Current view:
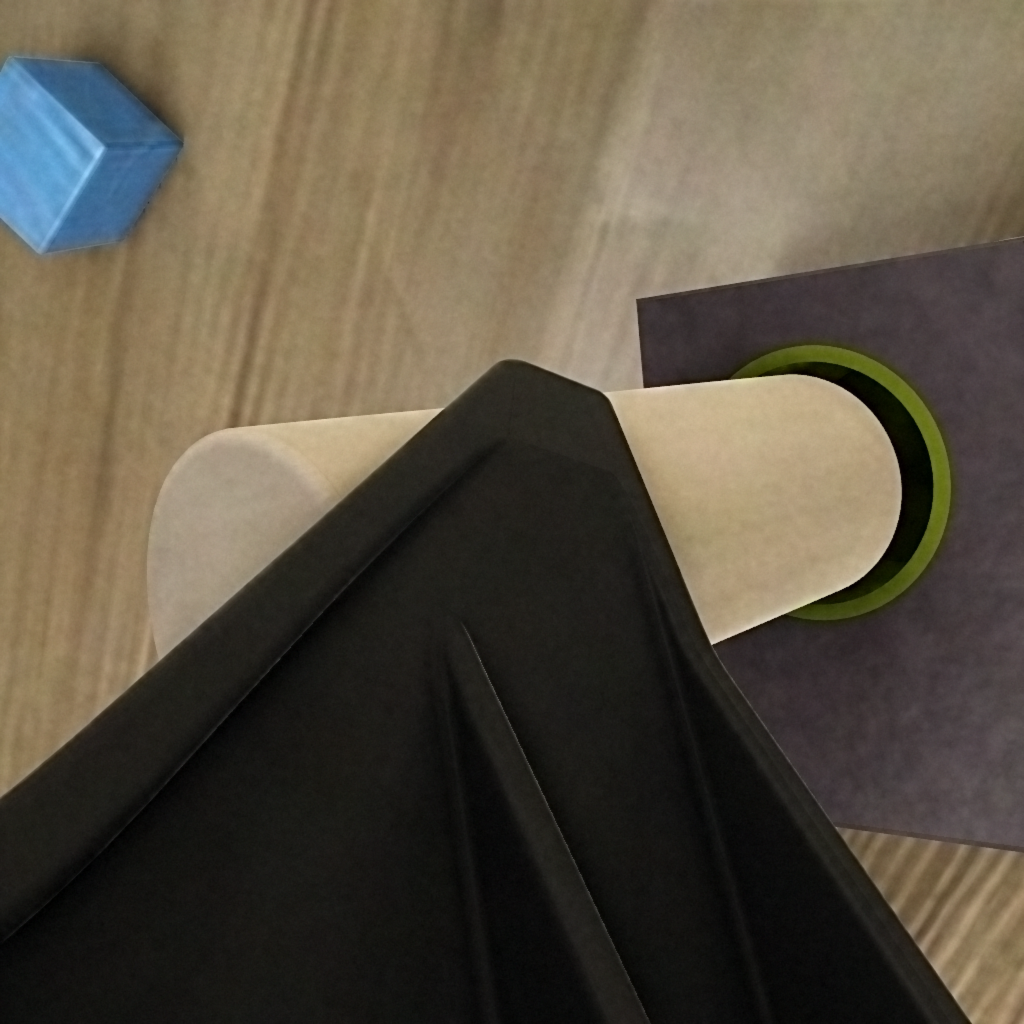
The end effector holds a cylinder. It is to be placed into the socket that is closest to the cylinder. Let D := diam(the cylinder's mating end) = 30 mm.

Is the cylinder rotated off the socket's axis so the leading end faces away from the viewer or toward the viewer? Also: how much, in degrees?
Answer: Toward, 6 deg

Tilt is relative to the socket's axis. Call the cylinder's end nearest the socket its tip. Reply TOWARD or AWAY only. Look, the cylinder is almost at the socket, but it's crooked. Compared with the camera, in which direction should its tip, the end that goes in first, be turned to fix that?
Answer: AWAY
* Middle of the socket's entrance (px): (809, 484)
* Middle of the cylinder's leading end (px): (796, 485)
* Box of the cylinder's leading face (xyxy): [702, 374, 904, 594]
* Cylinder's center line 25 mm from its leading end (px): (696, 512)
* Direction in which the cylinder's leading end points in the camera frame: [0.66, -0.14, 0.74]
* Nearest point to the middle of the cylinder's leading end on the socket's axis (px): (798, 487)
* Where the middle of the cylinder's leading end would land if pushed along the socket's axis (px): (808, 482)
